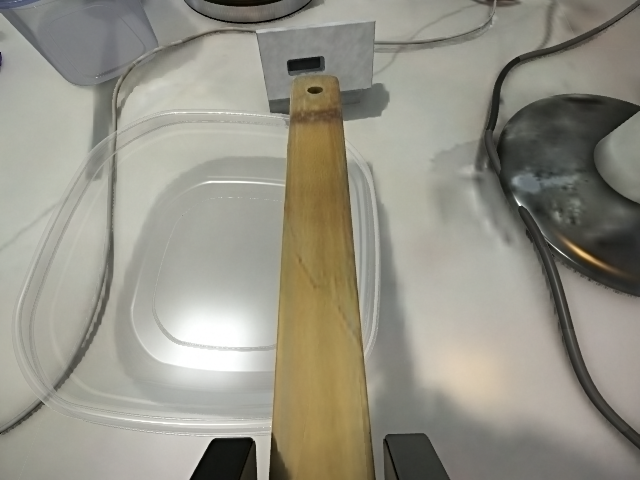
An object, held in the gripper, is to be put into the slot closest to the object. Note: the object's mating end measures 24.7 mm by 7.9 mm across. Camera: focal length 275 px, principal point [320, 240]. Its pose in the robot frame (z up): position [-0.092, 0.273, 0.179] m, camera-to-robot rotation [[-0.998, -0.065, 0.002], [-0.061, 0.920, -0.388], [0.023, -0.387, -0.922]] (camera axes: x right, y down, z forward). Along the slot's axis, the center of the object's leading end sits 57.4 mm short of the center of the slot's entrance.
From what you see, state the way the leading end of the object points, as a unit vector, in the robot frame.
[0.07, -0.97, -0.24]

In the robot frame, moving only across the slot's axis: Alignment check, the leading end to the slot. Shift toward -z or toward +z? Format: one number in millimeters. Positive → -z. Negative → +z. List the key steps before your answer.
Move to the right ≈ 3.7 mm, along [-0.97, -0.23, -0.06]
Move toward the bottom of the picture ≈ 2.1 mm, along [-0.05, 0.44, -0.90]
z: 3.7 × -0.06 + 2.1 × -0.9 = -2.1 mm
=> 2.1

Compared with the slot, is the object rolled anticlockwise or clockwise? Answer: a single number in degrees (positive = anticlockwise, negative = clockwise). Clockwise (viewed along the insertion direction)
-1

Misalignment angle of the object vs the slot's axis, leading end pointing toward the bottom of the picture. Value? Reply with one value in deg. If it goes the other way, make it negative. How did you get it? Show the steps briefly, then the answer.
Leading end at [315, 81]
50 mm back along its center line: [315, 133]
If it were straight, that would be at [336, 107]
The difference has a component of 25.3 px toward the bottom of the picture
At about 2.45 px/mm, that's 25.3 / 2.45 = 10.3 mm
Its back end leans asin(10.3 / 50) = 12° that way, so its leading end points toward the top of the picture
=> -12

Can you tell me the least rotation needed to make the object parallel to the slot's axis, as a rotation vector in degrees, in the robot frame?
[12, -1, 9]

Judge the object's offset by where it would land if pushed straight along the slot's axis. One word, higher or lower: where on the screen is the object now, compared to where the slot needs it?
higher

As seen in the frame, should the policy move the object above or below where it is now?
Below

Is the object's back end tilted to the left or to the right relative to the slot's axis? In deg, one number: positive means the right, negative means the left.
-9

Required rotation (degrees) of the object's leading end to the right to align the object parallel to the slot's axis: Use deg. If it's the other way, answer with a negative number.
-9

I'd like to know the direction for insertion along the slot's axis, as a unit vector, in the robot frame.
[0.23, -0.87, -0.43]
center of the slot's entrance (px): [306, 66]
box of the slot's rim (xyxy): [286, 55, 325, 76]
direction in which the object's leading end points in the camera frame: [-0.02, -0.80, 0.60]
